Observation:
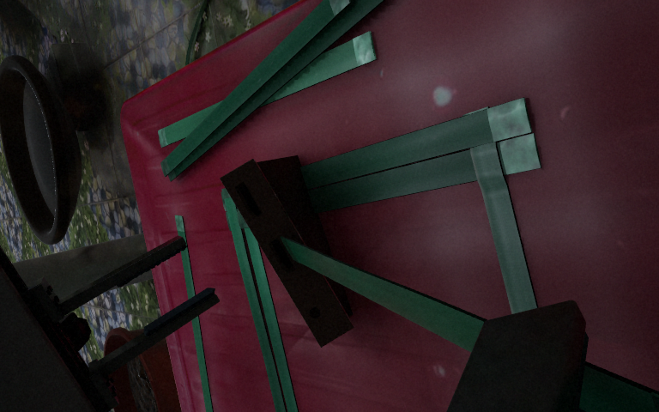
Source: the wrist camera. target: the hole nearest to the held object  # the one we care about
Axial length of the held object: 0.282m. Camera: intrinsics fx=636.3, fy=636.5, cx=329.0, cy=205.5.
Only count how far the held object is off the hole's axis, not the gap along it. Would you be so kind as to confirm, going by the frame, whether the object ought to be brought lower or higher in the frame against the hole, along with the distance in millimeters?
Lower, 5.0 mm
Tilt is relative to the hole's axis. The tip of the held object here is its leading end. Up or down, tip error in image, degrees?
Up 2°
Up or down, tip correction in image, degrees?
Down 2°
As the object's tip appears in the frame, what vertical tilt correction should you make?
Tip tilted down
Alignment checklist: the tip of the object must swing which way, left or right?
right
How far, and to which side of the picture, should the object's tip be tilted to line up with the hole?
14° to the right
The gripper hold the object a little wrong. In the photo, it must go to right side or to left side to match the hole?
Left side
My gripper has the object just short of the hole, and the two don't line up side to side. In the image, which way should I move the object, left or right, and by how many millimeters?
Left, 3.3 mm
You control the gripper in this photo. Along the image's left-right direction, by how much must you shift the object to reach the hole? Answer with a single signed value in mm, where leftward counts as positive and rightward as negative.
+3.3 mm
